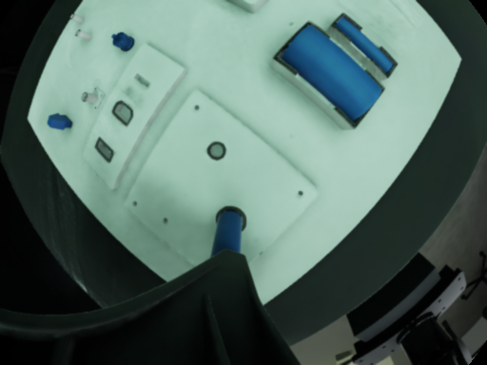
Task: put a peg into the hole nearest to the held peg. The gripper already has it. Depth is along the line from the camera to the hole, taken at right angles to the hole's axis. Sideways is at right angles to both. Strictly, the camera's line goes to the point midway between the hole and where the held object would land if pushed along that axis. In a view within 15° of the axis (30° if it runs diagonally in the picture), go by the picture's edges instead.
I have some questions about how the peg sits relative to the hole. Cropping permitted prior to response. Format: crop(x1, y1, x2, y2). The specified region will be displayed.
crop(170, 160, 270, 260)
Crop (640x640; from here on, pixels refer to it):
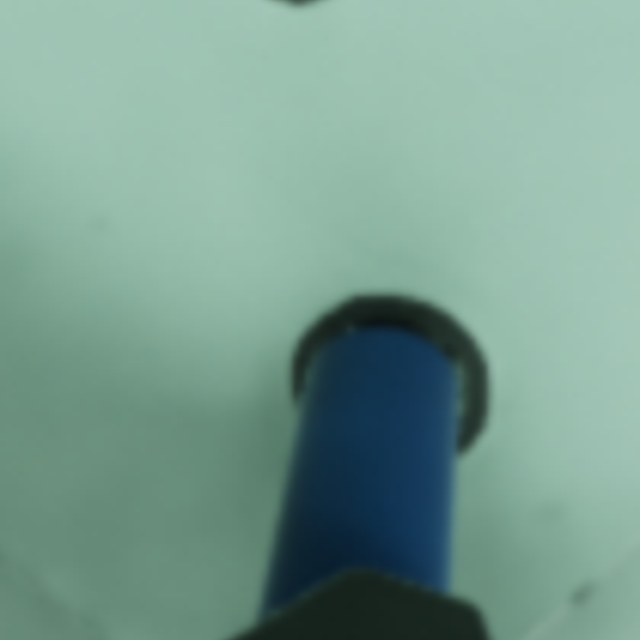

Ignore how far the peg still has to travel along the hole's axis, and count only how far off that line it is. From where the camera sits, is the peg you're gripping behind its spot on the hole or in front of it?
In front

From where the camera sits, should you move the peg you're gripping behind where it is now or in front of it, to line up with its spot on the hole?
Behind

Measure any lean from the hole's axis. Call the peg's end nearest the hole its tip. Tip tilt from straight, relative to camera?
12° toward the camera.

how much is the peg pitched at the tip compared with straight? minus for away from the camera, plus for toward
+12°

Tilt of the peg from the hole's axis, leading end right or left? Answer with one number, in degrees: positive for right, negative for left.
-9

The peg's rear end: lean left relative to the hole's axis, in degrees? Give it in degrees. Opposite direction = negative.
-9
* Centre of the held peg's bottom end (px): (382, 383)
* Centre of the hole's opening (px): (391, 387)
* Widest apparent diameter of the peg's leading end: 154 px
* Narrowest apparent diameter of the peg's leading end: 118 px
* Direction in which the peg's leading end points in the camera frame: [0.02, -0.46, 0.89]
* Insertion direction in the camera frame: [0.10, -0.22, 0.97]
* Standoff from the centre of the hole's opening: 8.0 mm
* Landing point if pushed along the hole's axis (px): (394, 354)
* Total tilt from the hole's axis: 15°
